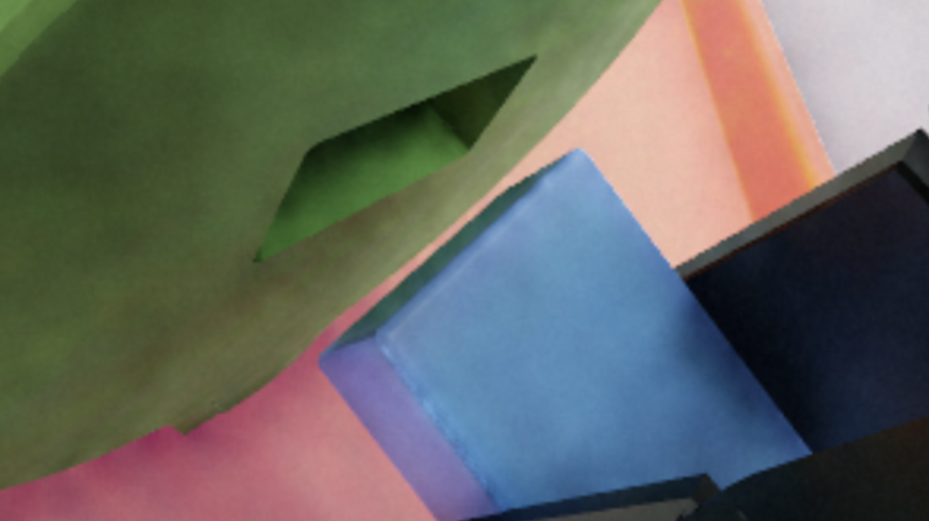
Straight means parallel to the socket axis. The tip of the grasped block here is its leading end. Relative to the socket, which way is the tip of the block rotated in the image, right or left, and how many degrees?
Right, 4 degrees
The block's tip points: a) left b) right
b
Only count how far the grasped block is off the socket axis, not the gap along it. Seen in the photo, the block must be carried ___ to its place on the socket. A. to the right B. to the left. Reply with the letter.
A
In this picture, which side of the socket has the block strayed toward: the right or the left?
It has strayed toward the left.
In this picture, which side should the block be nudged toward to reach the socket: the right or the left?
It should be nudged toward the right.
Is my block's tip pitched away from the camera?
No.
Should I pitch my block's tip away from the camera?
Yes.
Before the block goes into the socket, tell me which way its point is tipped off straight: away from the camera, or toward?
Toward
